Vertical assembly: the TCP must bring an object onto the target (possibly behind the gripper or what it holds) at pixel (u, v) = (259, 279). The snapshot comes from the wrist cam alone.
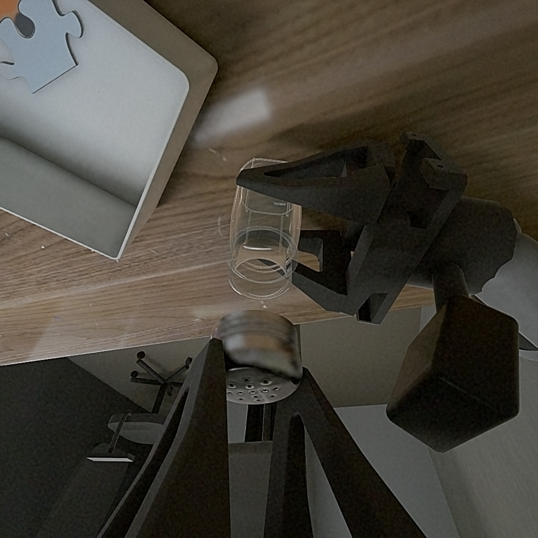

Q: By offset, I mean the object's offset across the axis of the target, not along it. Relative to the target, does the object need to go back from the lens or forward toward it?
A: Forward toward the lens, 1.8 mm.

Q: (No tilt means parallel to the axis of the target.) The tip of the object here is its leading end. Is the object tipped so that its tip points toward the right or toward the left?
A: Its tip points toward the left.
